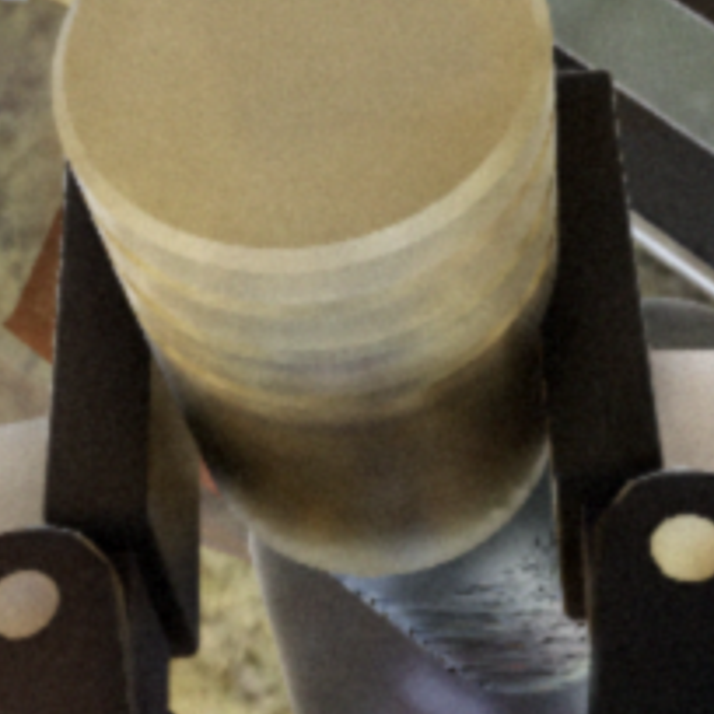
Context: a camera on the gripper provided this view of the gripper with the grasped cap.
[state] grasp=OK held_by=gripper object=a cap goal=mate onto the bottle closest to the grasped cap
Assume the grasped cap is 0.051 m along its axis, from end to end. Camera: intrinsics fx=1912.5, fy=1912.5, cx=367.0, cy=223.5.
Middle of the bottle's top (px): (415, 439)
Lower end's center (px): (377, 406)
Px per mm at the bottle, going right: 10.6
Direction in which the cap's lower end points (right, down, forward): [0.10, 0.52, 0.85]
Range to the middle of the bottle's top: 17.7 cm
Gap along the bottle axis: 16.9 mm
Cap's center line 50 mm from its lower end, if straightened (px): (173, 162)
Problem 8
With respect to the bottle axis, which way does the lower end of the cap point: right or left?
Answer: Left
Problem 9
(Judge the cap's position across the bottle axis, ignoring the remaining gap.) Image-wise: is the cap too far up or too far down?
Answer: Too far down
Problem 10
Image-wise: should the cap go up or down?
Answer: Up
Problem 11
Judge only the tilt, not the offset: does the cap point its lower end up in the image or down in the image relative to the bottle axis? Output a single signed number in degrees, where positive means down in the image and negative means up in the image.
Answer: 8
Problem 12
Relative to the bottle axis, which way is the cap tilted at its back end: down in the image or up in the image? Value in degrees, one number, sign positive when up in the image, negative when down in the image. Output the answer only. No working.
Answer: 8
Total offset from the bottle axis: 2.2 mm
